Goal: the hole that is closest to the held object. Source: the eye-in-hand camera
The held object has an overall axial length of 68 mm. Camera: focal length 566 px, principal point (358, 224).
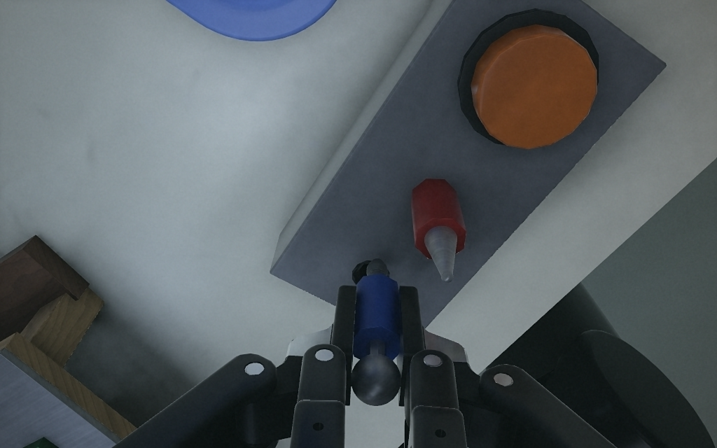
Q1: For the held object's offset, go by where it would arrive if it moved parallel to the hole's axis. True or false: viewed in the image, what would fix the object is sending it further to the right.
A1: False
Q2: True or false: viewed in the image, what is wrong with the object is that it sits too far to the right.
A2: True
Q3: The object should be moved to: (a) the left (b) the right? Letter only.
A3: a
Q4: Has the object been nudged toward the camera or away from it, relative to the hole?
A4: Toward it
